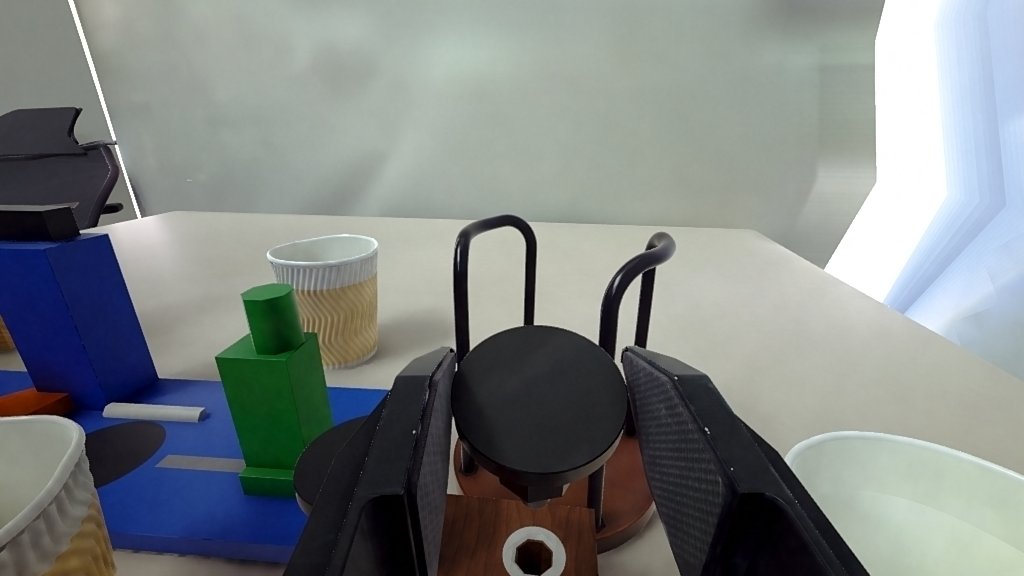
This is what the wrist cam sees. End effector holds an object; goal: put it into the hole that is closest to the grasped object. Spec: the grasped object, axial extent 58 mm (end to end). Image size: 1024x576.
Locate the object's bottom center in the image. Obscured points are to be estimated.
(534, 497)
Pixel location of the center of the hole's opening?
(534, 554)
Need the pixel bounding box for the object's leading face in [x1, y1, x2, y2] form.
[521, 484, 547, 511]
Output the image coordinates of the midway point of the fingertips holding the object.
(534, 360)
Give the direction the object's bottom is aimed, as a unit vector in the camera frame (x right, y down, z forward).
[0.02, 0.76, 0.65]
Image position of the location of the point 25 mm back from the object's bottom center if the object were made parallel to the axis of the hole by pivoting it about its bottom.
(536, 433)
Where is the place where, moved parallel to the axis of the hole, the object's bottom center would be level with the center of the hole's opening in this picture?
(533, 537)
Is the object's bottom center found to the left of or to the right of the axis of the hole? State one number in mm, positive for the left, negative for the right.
0
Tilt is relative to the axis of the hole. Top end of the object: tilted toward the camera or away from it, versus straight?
Toward
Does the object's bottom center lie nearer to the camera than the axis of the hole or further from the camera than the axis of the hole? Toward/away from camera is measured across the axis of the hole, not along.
Further
